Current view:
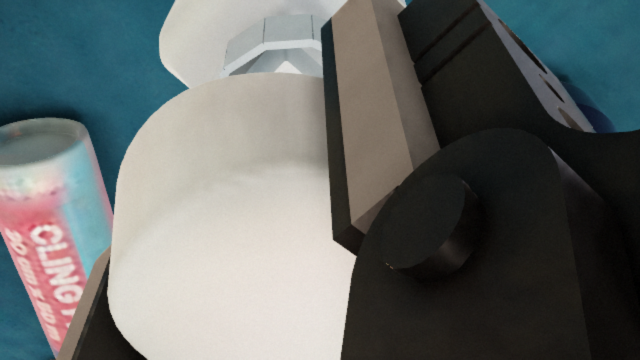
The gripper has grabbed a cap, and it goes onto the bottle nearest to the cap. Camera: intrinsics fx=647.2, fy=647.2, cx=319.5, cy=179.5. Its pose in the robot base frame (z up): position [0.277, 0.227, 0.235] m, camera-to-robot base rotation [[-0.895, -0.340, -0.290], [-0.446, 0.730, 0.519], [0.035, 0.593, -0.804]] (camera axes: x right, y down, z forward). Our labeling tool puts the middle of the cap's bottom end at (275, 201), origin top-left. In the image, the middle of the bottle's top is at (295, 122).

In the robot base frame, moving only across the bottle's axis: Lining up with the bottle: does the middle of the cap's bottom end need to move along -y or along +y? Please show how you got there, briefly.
Move right ≈ 2.7 mm, along [-0.91, -0.41, 0.00]
Move farther from the camera ≈ 14.8 mm, along [-0.41, 0.91, 0.00]
y: 2.7 × -0.41 + 14.8 × 0.91 = 12.4 mm
Answer: +y

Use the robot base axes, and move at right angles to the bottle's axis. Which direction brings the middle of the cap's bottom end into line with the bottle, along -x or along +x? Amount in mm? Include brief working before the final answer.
Move right ≈ 2.7 mm, along [-0.91, -0.41, 0.00]
Move farther from the camera ≈ 14.8 mm, along [-0.41, 0.91, 0.00]
x: 2.7 × -0.91 + 14.8 × -0.41 = -8.5 mm
Answer: 8.5 mm -x

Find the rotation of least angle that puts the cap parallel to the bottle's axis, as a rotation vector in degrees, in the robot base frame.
[3, 9, 0]

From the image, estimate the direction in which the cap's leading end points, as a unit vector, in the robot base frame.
[0.15, -0.06, -0.99]

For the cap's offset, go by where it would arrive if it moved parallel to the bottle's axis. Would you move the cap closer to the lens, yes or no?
No

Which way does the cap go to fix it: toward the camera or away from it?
Away from the camera, 14.8 mm.

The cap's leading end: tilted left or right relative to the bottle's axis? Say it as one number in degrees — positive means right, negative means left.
-7

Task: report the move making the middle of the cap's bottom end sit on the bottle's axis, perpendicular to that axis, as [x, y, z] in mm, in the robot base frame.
[-8.6, 12.4, 0.0]

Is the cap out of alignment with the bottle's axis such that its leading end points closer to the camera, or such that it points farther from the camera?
closer

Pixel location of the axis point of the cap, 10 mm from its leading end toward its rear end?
(284, 269)

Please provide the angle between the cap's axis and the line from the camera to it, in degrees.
45

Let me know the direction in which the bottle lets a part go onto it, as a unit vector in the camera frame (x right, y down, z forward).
[-0.04, -0.59, 0.80]

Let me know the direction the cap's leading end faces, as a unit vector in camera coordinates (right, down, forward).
[-0.14, -0.68, 0.72]

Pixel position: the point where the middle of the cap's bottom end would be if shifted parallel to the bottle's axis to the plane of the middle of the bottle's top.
(280, 46)

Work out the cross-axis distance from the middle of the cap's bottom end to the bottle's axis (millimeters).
15.1

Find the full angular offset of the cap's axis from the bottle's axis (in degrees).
9
